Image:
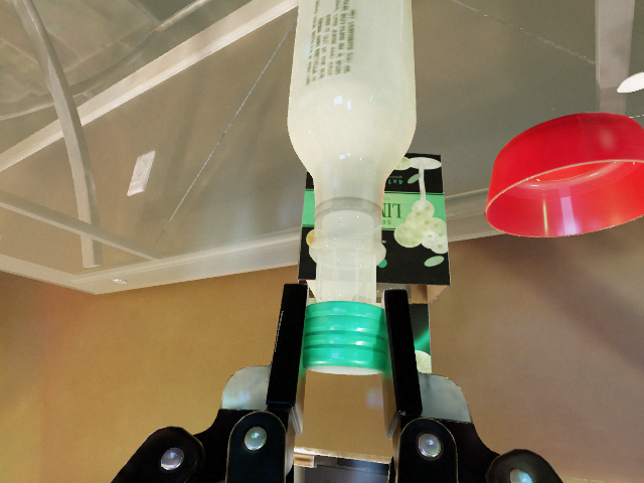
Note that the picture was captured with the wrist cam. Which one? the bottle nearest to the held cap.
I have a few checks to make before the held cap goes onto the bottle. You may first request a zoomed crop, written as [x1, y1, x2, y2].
[250, 280, 390, 420]
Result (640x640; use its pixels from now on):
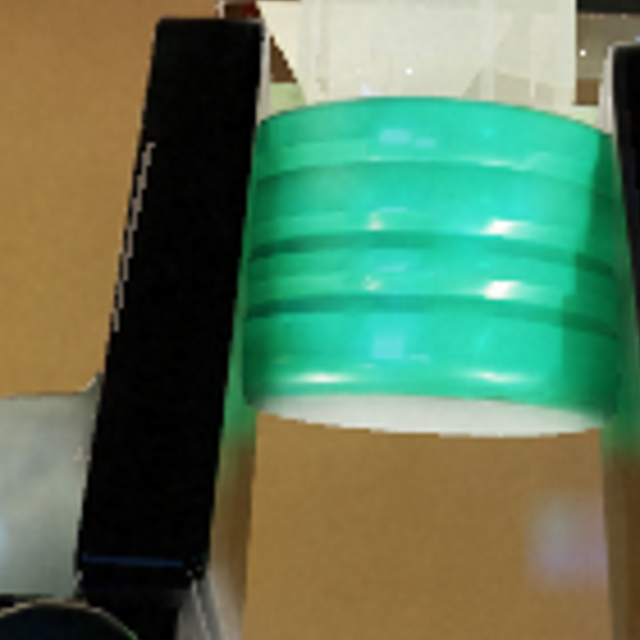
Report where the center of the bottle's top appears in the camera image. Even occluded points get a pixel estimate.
[436, 96]
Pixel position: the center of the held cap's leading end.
[434, 141]
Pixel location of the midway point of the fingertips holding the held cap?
[434, 111]
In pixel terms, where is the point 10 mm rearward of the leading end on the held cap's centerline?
[429, 294]
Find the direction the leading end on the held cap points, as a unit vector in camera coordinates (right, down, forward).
[0.06, -0.92, 0.39]
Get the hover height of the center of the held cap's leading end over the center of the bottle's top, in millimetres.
4
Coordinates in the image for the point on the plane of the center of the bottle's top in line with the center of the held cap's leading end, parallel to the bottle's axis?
[436, 85]
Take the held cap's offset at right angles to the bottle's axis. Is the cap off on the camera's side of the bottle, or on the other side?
the camera's side
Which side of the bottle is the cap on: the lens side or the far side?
the lens side
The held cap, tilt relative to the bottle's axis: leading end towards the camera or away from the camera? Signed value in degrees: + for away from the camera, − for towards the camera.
1.2
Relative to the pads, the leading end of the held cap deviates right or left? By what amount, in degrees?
0.3 degrees right
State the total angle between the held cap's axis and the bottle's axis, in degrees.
1.2
